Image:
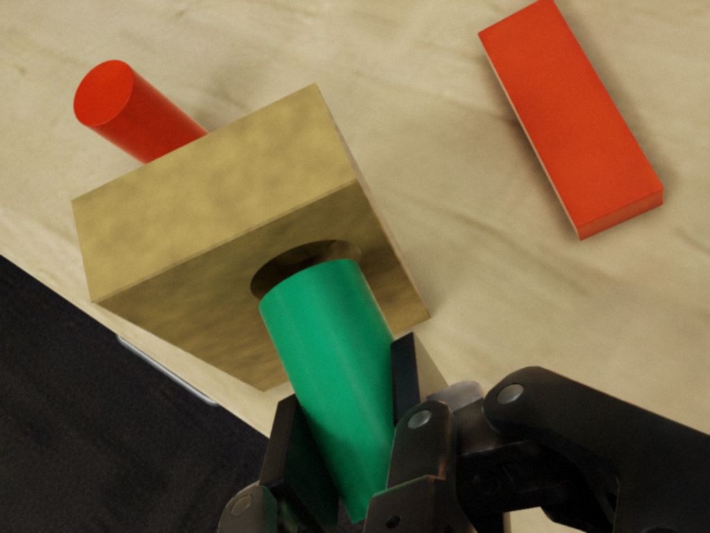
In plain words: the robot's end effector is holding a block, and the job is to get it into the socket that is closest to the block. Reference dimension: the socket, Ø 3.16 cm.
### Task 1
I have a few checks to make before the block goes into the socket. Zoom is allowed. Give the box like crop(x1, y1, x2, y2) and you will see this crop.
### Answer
crop(190, 173, 550, 533)
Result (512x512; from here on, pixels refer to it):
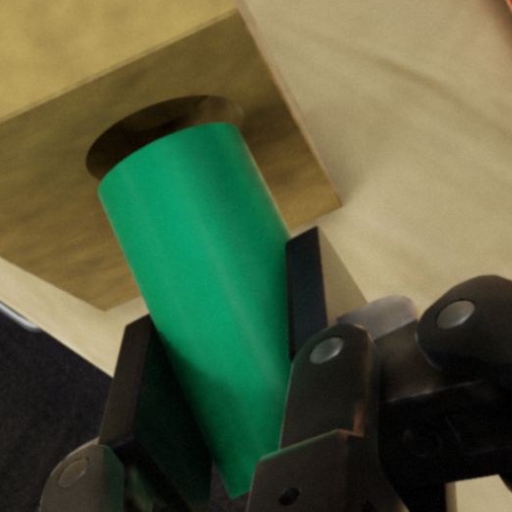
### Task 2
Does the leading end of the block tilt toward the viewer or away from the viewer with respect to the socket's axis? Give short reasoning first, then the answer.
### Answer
Leading end at x=169, y=162
30 mm back along its center line: x=235, y=305
If it were straight, that would be at x=220, y=306
The difference has a component of 5.8 px away from the viewer
At about 1.62 px/mm, that's 5.8 / 1.62 = 3.6 mm
Its tail end leans asin(3.6 / 30) = 7° that way, so its leading end points toward the viewer
Answer: Toward
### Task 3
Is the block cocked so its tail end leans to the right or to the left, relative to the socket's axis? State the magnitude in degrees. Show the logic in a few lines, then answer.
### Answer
Leading end at x=169, y=162
30 mm back along its center line: x=235, y=305
If it were straight, that would be at x=220, y=306
The difference has a component of 14.4 px to the right
At about 5.61 px/mm, that's 14.4 / 5.61 = 2.6 mm
Its tail end leans asin(2.6 / 30) = 5° that way, so its leading end points to the left
Answer: Right, 5 degrees
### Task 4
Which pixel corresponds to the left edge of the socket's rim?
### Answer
x=87, y=170
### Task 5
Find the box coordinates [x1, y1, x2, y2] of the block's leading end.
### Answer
[97, 121, 239, 200]
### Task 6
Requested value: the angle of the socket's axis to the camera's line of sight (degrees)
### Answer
63 degrees
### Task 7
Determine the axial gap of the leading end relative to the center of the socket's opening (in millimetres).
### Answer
4.1 mm
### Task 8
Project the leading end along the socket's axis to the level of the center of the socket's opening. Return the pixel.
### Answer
x=162, y=144
